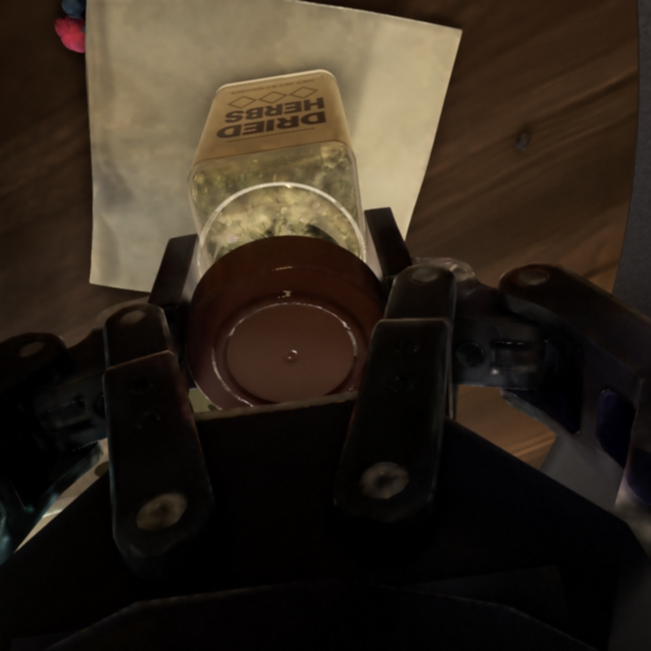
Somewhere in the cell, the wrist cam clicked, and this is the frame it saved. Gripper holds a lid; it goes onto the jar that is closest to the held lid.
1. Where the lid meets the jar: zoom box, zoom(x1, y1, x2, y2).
zoom(120, 160, 410, 450)
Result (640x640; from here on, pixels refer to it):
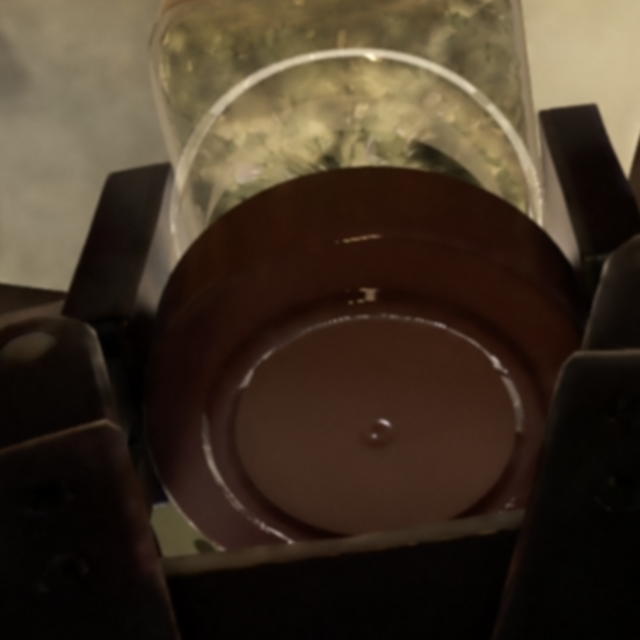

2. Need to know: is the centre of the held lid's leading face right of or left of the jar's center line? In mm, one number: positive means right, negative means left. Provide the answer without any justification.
1.7

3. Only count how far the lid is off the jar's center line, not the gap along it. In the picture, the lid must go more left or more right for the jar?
More left

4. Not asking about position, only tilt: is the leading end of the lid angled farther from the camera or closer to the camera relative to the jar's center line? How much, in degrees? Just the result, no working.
2.3° closer

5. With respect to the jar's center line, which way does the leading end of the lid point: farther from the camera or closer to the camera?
Closer

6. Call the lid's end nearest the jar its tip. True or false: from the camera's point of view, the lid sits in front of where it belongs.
False

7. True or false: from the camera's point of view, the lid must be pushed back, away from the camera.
False

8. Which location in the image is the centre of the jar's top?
(357, 271)

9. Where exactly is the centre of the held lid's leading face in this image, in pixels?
(374, 357)

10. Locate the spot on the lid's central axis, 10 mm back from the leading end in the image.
(376, 417)

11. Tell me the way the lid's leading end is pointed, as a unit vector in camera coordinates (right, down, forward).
[-0.06, -0.59, 0.80]

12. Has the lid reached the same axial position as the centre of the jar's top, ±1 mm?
No

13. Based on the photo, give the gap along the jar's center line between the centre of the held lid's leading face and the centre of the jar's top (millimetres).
5.0

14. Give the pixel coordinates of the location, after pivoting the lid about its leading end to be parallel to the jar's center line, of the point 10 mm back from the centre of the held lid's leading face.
(375, 414)

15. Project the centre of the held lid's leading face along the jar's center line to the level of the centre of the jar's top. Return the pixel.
(374, 331)
